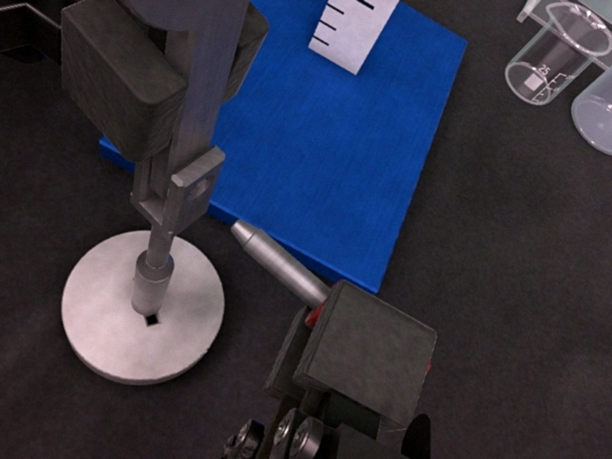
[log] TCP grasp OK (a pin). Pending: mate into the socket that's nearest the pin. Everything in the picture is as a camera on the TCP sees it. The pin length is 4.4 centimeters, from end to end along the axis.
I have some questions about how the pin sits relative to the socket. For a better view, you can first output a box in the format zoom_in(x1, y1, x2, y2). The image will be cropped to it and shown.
zoom_in(130, 80, 340, 290)
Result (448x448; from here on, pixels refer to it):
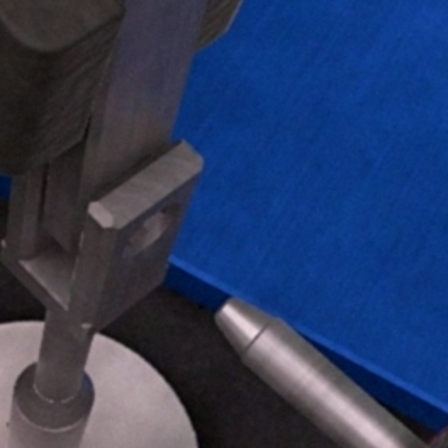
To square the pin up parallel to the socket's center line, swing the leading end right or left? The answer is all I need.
right
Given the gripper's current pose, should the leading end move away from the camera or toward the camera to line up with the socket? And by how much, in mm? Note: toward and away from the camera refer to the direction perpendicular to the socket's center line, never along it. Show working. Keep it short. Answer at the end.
Leading end at [222, 306], socket at [150, 229]
Gap along the axis ≈ 11.2 mm
Pushed straight in, it lands at [135, 216]
Its miss has a component of 19.9 px toward the camera
Scale that way ≈ 2.99 px/mm
Offset = 19.9 / 2.99 = 6.7 mm
Answer: away, 6.7 mm
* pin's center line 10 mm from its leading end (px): [309, 381]
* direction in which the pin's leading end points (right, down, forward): [-0.76, -0.65, 0.01]
